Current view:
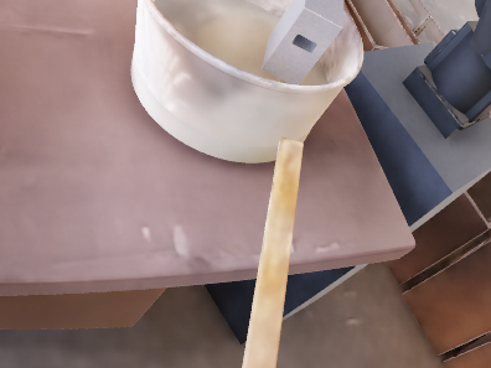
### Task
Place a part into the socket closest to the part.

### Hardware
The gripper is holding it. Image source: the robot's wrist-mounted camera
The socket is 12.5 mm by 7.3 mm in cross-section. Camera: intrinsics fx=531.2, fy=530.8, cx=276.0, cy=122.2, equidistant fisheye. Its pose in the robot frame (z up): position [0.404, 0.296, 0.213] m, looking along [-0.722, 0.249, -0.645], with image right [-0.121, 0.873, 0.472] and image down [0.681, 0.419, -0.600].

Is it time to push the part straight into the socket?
No. Roll the part 12.3° clockwise, as seen from its rear end. Then slide it straight in.
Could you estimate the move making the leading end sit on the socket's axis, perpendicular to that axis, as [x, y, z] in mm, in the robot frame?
[0.0, -0.3, -0.2]
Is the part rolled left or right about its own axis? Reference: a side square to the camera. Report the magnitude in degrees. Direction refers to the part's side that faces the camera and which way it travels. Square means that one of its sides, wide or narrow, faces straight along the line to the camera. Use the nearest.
right, 11.7°
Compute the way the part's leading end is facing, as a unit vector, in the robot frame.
[-1.00, 0.00, -0.02]
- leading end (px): [291, 142]
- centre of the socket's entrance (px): [304, 43]
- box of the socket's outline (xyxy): [291, 33, 317, 53]
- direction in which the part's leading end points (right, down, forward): [0.12, -0.67, 0.73]
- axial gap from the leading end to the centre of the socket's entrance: 74.9 mm
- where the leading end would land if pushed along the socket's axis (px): [305, 43]
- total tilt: 0.9°
